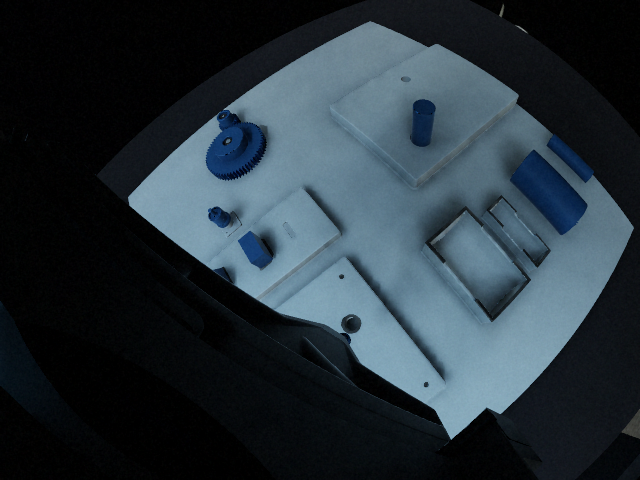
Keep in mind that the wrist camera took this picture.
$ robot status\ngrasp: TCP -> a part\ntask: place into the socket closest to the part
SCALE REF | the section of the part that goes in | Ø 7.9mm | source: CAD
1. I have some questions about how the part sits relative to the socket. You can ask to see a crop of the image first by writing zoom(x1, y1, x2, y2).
zoom(280, 290, 380, 390)
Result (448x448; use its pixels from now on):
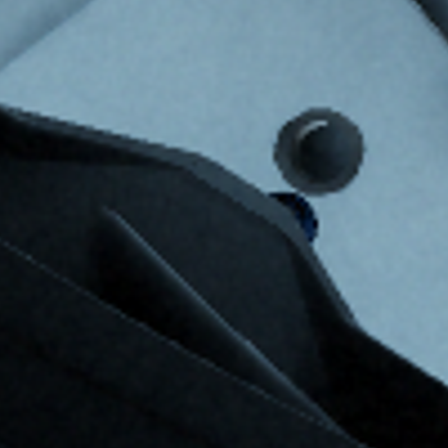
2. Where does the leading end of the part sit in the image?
(286, 225)
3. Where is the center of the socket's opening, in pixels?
(319, 152)
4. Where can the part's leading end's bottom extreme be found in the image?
(287, 258)
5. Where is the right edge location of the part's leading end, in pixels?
(318, 225)
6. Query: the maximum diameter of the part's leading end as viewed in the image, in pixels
68 px
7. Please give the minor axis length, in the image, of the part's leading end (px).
62 px
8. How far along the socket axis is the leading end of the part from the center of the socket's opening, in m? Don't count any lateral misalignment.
Hard to tell when looking along the axis: probably 0.0180 to 0.0370 m. A side view would settle it.
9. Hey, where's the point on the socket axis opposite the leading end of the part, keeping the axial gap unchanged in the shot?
(281, 148)
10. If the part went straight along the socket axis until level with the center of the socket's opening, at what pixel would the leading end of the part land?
(323, 214)
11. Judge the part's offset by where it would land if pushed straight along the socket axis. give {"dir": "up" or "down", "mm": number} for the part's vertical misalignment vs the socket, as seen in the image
{"dir": "down", "mm": 9.0}
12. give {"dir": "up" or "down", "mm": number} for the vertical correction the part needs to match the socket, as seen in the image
{"dir": "up", "mm": 9.0}
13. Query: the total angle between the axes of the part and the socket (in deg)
15°
